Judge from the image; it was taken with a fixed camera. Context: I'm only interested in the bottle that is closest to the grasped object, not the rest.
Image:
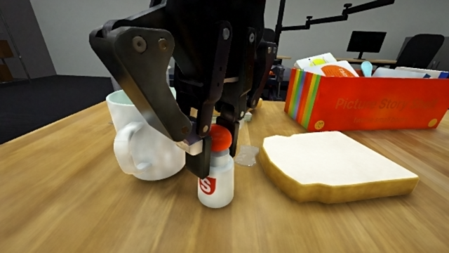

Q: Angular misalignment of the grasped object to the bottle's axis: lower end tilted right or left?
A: left
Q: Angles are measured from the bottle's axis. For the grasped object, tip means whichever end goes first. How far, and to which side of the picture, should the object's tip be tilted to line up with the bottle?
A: 4° to the right
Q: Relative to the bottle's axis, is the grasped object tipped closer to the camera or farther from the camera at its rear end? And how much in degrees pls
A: closer, 3°
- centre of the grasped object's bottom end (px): (213,141)
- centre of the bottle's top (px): (216,149)
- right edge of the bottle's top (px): (229,149)
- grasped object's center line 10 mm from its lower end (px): (214,130)
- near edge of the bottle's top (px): (216,157)
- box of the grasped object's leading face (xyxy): [196, 132, 231, 151]
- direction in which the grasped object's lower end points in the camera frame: [-0.10, 0.88, 0.46]
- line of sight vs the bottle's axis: 57°
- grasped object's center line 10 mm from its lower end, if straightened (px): (213,130)
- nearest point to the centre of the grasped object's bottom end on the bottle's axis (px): (216,142)
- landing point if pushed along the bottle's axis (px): (213,148)
